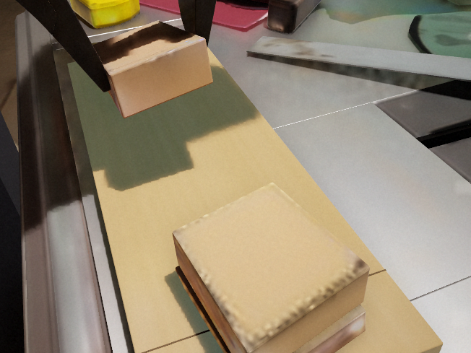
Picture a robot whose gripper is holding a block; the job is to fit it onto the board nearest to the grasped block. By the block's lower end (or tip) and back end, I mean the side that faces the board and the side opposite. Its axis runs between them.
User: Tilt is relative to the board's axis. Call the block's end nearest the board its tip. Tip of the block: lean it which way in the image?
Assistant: Left
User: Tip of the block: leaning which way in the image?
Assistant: Right
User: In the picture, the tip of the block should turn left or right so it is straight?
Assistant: left
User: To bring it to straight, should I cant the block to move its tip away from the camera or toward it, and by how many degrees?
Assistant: Tip away from the camera, 16°
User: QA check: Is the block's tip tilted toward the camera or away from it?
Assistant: The tip is tilted 16° toward the camera.
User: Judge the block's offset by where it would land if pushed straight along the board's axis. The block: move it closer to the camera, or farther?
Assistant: Closer
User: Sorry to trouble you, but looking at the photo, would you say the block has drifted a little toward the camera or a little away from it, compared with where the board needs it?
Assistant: away
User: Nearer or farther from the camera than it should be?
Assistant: farther
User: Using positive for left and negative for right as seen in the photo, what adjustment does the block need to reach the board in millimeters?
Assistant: -16.4 mm
